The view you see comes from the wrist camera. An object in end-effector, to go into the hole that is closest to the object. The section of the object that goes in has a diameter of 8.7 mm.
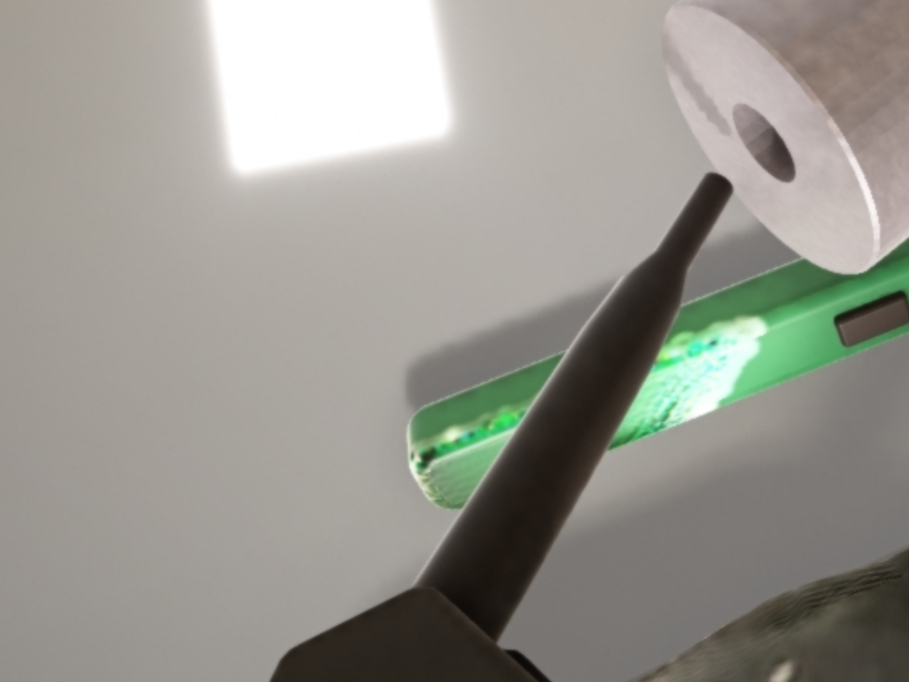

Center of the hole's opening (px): (763, 143)
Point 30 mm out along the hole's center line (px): (549, 300)
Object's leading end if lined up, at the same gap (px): (726, 170)
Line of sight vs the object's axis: 50.5°
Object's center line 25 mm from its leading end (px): (620, 344)
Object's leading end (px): (717, 185)
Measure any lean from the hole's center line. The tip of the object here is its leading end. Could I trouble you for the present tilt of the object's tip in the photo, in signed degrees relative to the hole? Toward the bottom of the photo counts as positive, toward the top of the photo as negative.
-16.8°
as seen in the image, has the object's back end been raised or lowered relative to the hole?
it's been lowered.
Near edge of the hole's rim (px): (778, 132)
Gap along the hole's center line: 6 mm
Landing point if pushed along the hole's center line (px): (754, 158)
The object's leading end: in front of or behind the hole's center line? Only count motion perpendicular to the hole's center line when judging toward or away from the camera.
Behind
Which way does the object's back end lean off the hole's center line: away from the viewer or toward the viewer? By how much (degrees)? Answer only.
Toward, 22.5°
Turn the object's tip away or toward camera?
toward
